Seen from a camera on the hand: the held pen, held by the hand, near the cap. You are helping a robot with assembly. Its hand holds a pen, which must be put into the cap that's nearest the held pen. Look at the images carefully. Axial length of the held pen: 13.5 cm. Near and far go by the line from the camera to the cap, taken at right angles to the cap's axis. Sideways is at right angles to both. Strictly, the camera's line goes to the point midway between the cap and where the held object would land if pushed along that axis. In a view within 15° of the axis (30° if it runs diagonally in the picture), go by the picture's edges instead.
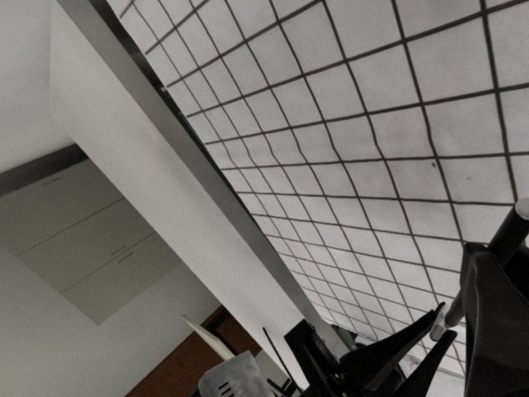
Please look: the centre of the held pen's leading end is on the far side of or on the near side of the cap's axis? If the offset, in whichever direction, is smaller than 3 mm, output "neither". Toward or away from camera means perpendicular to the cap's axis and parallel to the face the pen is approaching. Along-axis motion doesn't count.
near side
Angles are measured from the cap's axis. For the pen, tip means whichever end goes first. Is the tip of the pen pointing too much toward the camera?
No
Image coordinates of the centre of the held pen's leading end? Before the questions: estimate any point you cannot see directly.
(447, 325)
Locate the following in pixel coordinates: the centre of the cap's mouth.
(448, 311)
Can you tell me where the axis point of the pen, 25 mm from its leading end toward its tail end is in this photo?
(455, 314)
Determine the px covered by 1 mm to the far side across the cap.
1.4
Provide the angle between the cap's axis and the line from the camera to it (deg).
29
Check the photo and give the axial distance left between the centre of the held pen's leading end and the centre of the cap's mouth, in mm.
1
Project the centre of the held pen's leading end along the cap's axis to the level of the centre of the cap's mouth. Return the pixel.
(446, 326)
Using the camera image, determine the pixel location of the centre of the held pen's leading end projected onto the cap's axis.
(449, 310)
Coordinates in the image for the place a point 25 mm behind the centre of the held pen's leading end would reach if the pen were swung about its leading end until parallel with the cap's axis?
(457, 308)
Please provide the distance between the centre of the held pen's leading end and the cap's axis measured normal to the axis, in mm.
10
